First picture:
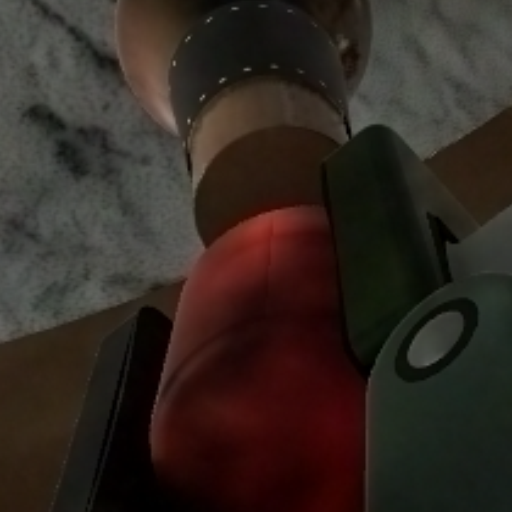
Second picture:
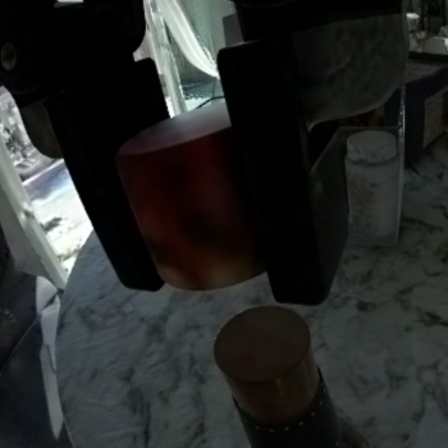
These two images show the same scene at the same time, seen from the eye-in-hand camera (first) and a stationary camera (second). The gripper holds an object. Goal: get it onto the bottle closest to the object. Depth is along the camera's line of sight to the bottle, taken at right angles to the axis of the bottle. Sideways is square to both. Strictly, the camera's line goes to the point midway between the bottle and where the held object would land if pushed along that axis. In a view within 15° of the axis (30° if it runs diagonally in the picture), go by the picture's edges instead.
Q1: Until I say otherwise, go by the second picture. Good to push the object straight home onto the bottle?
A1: Not yet. Swing the object's rear end 4.4 deg towards the camera, pivoting on its leading end. Then push it straight on.
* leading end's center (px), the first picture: (309, 323)
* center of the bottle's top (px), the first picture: (281, 208)
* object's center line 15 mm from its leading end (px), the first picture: (314, 419)
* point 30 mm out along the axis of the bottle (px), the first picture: (309, 344)
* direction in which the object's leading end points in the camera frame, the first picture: [-0.01, -0.41, 0.91]
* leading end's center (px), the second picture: (228, 240)
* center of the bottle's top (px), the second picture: (260, 340)
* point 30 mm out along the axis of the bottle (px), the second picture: (221, 222)
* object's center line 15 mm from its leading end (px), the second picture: (201, 157)
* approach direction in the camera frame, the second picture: [0.11, 0.78, 0.61]
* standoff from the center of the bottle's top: 2.64 cm
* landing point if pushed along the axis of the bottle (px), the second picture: (261, 341)
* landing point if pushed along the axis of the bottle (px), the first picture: (285, 207)
